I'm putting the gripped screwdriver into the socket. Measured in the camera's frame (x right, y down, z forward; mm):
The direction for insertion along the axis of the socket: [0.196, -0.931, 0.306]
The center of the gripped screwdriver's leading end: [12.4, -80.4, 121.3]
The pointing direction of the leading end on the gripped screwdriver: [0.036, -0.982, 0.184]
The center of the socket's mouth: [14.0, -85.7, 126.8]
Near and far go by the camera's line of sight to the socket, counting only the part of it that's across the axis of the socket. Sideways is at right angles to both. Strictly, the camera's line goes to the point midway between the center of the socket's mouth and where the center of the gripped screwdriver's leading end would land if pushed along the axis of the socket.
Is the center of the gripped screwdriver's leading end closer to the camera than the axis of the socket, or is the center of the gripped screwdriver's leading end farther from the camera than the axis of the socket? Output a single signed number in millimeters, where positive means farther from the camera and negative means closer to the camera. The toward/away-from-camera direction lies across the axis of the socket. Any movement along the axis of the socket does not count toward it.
-3.5
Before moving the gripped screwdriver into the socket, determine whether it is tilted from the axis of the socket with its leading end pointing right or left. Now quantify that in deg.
Left, 10°
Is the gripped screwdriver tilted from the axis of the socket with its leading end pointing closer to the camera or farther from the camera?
Closer
